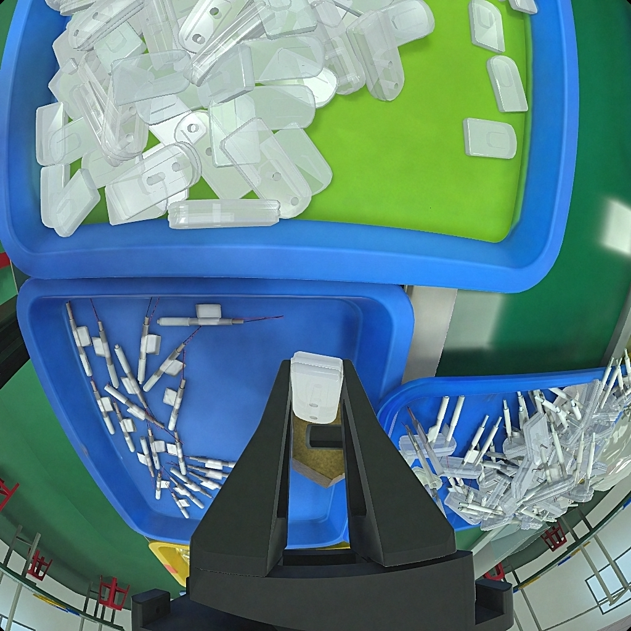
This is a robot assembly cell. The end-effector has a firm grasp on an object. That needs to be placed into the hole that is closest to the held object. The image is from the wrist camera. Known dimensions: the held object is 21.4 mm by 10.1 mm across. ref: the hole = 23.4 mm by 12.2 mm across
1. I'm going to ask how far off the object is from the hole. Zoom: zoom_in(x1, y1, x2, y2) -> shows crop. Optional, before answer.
zoom_in(240, 340, 380, 480)
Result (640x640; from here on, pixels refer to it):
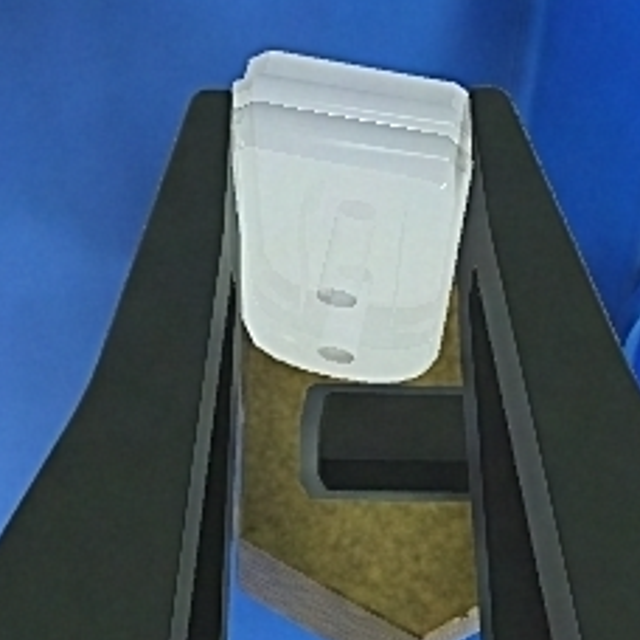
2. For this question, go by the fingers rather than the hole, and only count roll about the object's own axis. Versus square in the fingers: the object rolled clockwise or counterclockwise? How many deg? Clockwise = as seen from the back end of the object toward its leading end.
clockwise, 13°
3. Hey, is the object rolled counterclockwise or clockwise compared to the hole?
clockwise
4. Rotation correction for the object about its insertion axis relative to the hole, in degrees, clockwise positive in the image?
-12
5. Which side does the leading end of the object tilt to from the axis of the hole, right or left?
right
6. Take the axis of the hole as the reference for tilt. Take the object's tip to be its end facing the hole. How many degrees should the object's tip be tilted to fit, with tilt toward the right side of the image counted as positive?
-4°
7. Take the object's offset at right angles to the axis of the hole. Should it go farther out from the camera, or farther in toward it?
Farther in toward the camera, 6.6 mm.
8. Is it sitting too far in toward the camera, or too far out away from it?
Too far out away from it
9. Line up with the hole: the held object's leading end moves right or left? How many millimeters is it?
right, 11.4 mm
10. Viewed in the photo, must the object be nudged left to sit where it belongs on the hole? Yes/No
No
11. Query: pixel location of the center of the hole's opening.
(419, 442)
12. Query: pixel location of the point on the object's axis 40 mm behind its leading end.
(350, 161)
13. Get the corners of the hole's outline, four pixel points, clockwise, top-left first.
(319, 391), (517, 394), (522, 492), (317, 489)
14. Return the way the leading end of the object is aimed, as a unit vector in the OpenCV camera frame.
[-0.01, 0.67, 0.74]
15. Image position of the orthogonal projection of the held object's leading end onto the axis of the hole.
(428, 419)
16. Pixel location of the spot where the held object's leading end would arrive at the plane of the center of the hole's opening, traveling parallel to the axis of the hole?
(339, 366)
